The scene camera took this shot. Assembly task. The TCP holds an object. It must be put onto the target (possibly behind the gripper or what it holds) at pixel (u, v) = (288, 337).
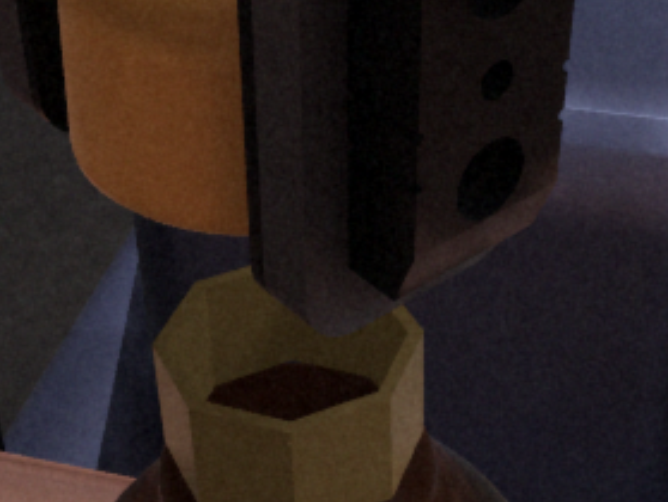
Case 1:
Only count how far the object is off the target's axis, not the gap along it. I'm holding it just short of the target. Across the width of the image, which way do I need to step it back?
To the right.
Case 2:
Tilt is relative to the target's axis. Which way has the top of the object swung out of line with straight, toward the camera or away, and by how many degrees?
Away from the camera, 2°
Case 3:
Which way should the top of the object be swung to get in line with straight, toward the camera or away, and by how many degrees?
Toward the camera, 2°
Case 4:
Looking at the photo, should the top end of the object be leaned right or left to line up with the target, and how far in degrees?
Left, 2°
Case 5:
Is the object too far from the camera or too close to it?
Too close to the camera, by 1 mm.
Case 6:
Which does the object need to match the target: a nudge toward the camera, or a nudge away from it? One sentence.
It needs a nudge away from the camera.
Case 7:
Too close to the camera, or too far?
Too close.
